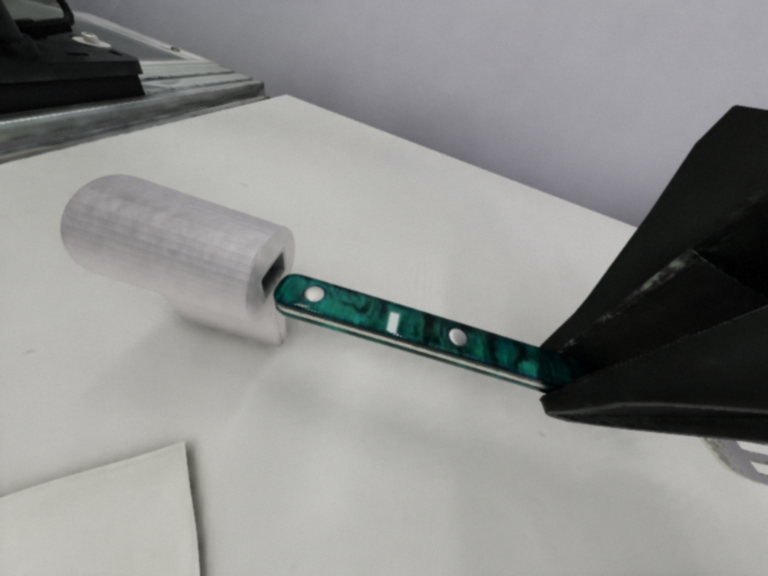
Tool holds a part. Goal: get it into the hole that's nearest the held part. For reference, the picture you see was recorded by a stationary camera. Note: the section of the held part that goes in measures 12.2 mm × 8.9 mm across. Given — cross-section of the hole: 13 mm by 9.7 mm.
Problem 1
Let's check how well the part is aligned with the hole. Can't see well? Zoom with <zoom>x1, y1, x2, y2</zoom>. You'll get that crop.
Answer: <zoom>210, 170, 430, 390</zoom>
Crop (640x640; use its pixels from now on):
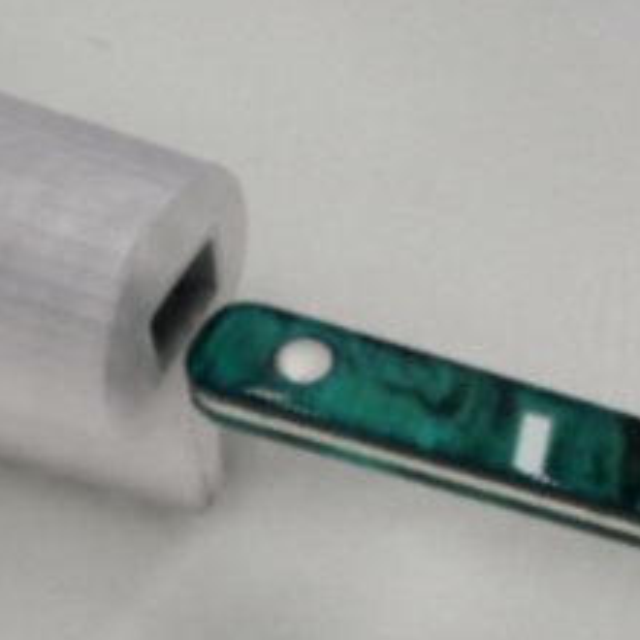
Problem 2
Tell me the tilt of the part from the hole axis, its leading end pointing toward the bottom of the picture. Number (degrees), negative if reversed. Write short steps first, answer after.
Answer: Leading end at (198, 351)
30 mm back along its center line: (462, 431)
If it were straight, that would be at (461, 434)
The difference has a component of 3.4 px toward the top of the picture
At about 9.07 px/mm, that's 3.4 / 9.07 = 0.4 mm
Its tail end leans asin(0.4 / 30) = 1° that way, so its leading end points toward the bottom of the picture
Answer: 1
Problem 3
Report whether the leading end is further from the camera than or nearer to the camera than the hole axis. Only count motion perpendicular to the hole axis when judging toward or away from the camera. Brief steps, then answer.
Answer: Leading end at (198, 351), hole at (186, 305)
Gap along the axis ≈ 2.3 mm
Pushed straight in, it lands at (178, 345)
Its miss has a component of 6.1 px further from the camera
Scale that way ≈ 3.48 px/mm
Offset = 6.1 / 3.48 = 1.8 mm
Answer: further
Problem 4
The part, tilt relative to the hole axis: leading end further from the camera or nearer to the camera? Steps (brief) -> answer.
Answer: If it were straight, the part would be seen about 72° from end-on
It's seen about 69° from end-on
Its tail end leans 72 - 69 = 3° nearer to the camera, so its leading end points further from the camera
Answer: further
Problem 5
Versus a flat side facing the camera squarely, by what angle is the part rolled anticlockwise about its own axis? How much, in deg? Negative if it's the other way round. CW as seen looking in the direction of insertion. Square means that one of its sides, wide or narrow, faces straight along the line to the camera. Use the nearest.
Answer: -31
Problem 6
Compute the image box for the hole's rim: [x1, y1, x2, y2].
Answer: [148, 233, 217, 377]
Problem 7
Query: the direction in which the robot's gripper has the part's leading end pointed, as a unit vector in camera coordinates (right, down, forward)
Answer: [-0.95, -0.29, -0.04]
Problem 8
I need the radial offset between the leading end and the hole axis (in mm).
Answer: 4.7
